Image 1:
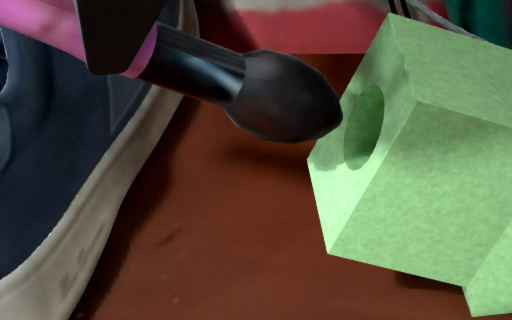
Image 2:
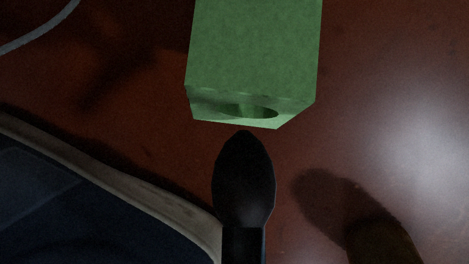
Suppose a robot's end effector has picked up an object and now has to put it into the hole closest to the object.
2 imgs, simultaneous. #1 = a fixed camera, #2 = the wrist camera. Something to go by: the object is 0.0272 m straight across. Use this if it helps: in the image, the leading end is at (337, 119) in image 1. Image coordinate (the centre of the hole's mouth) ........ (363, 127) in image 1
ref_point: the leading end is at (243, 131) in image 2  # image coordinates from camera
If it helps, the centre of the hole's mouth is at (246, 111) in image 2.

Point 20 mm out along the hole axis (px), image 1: (305, 111)
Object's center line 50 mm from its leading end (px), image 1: (200, 69)
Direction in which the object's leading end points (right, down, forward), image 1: [0.84, 0.28, 0.47]
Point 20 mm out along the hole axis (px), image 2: (241, 157)
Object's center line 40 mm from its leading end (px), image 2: (243, 228)
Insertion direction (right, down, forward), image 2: [0.11, -0.98, 0.15]
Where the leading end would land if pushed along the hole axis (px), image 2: (245, 111)
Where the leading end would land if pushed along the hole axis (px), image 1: (363, 126)

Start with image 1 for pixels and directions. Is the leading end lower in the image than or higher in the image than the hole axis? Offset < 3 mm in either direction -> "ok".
ok

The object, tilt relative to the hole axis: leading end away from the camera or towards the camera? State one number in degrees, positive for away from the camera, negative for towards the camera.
+9

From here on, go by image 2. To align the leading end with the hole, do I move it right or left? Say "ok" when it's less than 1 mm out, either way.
ok
